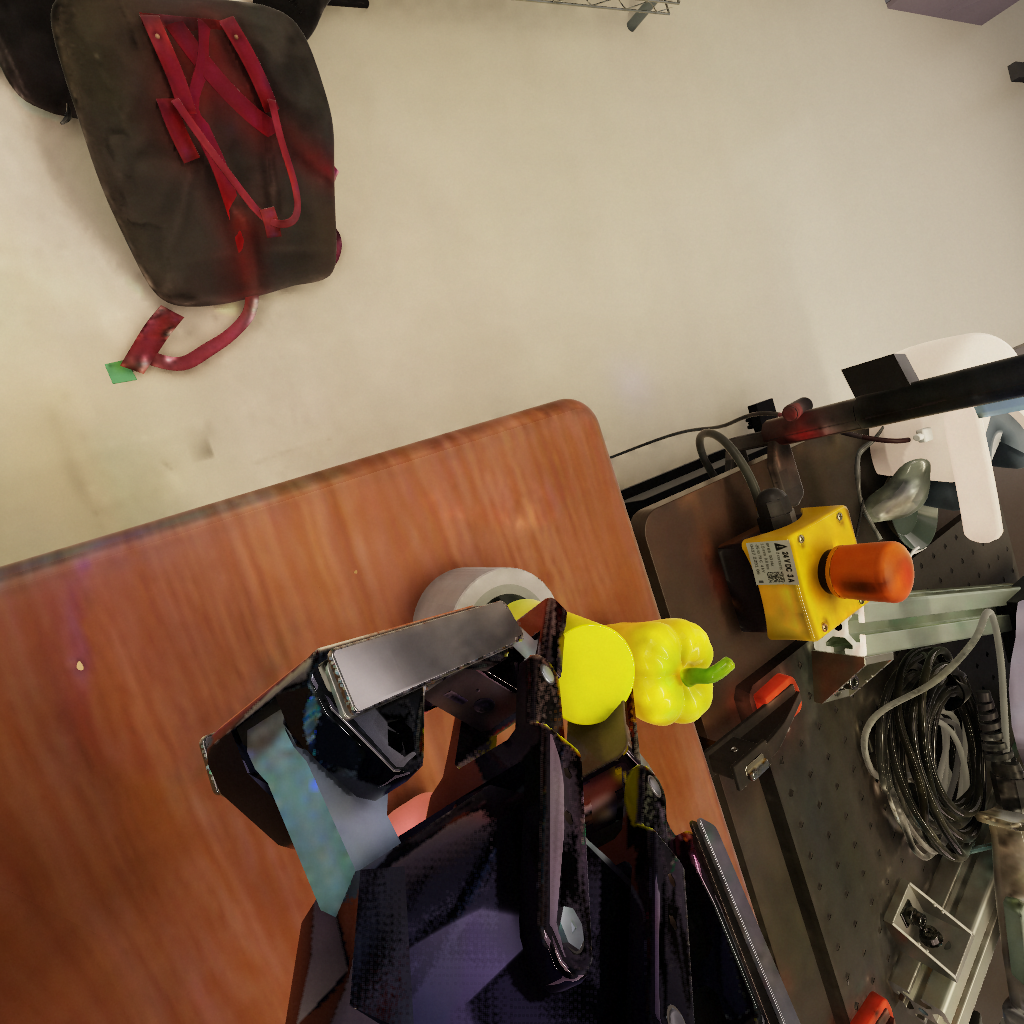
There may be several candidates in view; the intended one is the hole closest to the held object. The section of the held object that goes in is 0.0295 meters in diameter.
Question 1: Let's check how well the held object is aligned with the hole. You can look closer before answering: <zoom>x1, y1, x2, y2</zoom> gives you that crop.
<zoom>460, 540, 740, 820</zoom>
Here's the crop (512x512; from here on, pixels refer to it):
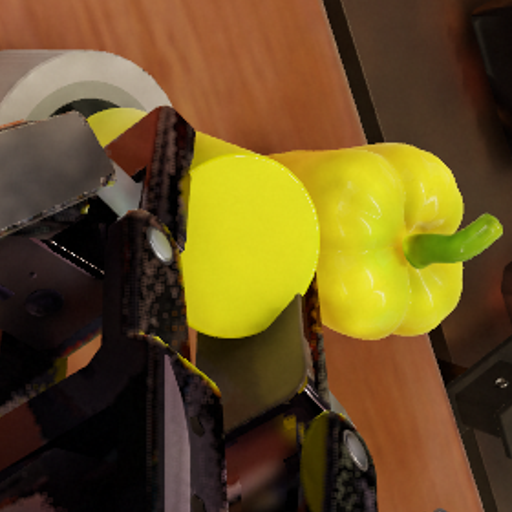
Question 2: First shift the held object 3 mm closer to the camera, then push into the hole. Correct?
No. Tilt the held object's back end 6° up in the image and 11° farther from the camera, pivoting on its leading end. Then make that move, and slide it straight in.
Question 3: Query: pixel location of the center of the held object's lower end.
(119, 177)
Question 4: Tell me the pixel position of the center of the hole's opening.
(89, 169)
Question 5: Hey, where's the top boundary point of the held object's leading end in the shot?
(135, 108)
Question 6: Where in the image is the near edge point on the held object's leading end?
(54, 162)
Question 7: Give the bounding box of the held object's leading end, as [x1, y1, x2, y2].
[52, 107, 184, 247]
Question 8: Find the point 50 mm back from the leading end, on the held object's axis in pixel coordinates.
(217, 232)
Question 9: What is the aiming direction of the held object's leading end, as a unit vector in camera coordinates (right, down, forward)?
[-0.30, 0.02, 0.95]
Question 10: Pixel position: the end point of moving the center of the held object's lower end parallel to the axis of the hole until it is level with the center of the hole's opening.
(101, 173)
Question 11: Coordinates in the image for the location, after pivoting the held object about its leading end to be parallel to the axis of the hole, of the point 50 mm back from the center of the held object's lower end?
(272, 208)
